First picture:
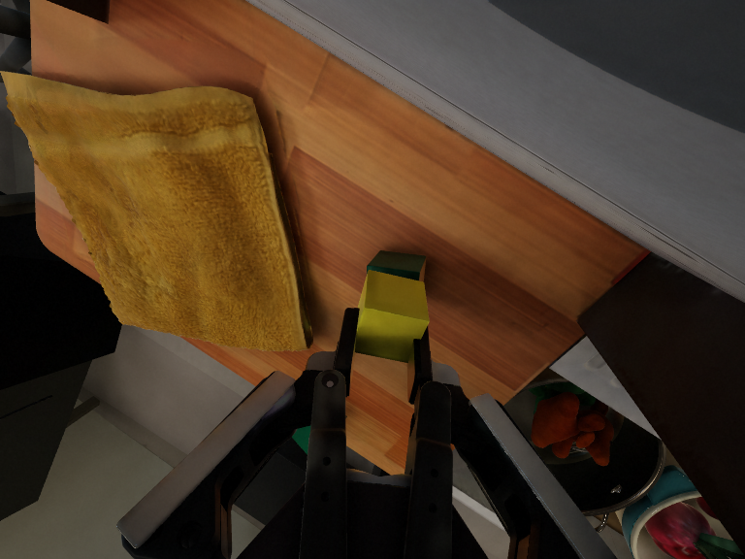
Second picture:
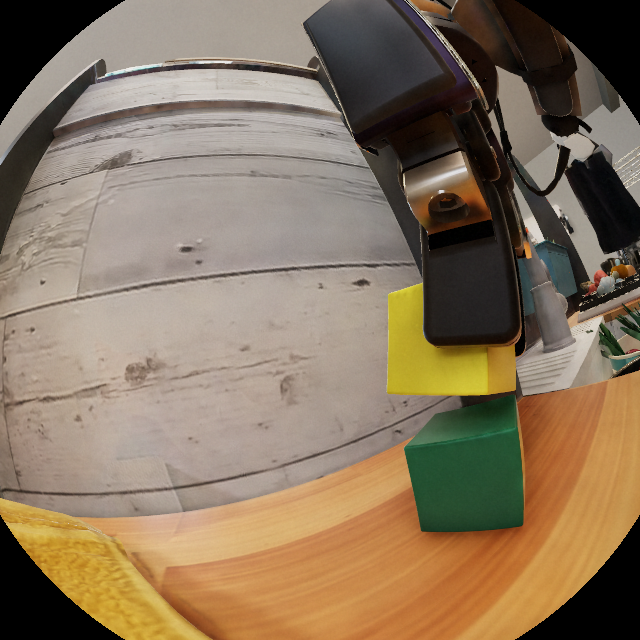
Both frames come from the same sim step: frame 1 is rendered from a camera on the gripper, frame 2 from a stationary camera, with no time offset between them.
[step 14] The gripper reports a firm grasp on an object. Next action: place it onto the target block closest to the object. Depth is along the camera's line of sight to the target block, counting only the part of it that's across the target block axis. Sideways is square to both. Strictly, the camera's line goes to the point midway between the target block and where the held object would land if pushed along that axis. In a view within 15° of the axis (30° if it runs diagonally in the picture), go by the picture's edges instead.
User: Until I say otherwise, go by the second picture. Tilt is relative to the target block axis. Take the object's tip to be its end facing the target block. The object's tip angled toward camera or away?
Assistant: toward

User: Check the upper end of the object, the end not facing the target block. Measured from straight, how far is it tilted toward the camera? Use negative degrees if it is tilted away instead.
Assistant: -10°

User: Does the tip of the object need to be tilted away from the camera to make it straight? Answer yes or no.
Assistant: yes

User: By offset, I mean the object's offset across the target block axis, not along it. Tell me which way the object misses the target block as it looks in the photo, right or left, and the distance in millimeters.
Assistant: Left, 1.4 millimeters

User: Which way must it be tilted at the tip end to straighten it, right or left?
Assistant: right

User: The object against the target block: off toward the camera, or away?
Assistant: away

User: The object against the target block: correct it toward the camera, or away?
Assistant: toward the camera
